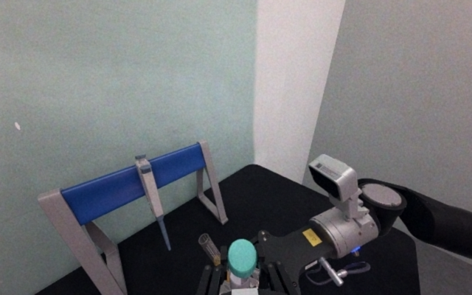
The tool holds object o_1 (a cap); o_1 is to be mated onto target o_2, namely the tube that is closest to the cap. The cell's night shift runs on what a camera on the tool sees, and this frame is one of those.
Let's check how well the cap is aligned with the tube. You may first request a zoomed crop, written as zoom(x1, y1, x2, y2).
zoom(210, 195, 310, 295)
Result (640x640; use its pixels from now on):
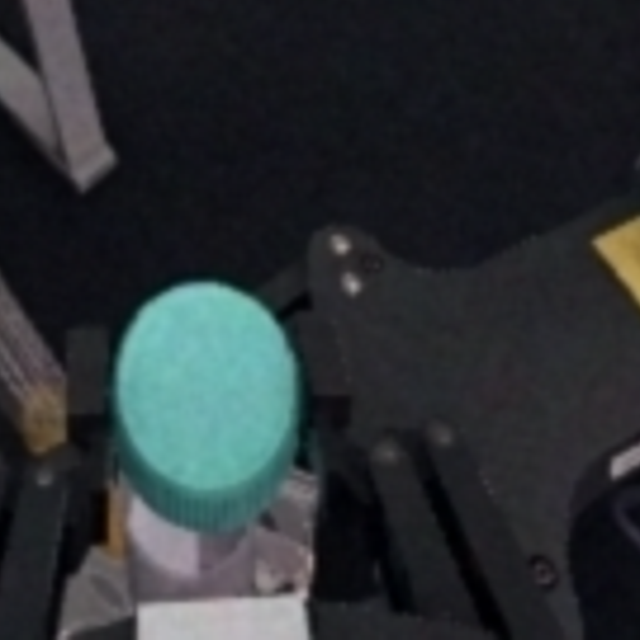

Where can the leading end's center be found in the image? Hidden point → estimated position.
(204, 412)

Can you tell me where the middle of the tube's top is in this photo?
(188, 487)

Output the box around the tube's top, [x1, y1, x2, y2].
[117, 408, 257, 579]

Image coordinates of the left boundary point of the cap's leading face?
(111, 411)

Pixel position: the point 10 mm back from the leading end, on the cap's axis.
(205, 388)

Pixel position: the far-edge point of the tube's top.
(187, 406)

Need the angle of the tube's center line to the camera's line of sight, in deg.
22 degrees

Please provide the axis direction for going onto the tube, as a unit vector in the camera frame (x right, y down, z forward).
[0.02, 0.89, 0.45]

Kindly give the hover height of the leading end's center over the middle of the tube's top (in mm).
29.2 mm

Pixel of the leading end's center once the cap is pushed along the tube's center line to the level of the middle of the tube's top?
(204, 491)

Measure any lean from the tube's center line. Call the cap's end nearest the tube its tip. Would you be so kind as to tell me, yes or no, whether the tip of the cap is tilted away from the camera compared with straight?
Yes

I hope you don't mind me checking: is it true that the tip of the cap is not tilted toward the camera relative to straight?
Yes
